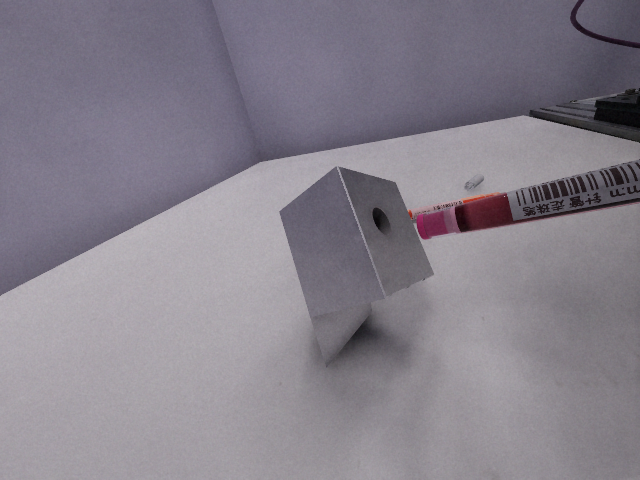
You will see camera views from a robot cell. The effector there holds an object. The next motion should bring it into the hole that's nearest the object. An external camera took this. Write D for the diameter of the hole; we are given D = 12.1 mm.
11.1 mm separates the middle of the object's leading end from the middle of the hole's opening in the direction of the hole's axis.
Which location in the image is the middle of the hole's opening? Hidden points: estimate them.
(381, 221)
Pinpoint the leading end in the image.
(420, 227)
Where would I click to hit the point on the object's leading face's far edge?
(423, 225)
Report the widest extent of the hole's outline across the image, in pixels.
30 px
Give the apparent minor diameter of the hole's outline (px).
14 px
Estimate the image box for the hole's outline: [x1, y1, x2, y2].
[372, 207, 390, 235]
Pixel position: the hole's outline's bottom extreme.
(388, 234)
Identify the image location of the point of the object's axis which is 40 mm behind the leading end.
(570, 196)
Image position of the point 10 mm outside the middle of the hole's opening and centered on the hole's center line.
(404, 209)
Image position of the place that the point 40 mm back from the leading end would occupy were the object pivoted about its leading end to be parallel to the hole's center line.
(560, 167)
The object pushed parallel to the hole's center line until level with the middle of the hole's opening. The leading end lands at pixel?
(394, 238)
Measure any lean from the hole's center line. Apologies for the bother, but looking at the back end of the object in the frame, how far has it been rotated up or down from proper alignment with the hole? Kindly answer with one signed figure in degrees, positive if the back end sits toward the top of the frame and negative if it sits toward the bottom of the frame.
-12°
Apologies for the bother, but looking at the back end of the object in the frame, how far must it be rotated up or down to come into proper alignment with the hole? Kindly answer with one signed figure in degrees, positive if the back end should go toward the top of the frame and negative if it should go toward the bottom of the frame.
+12°
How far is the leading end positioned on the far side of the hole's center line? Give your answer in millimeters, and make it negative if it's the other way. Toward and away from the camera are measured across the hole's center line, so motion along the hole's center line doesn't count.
+3.6
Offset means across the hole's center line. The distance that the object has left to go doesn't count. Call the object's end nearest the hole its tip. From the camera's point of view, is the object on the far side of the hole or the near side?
The far side
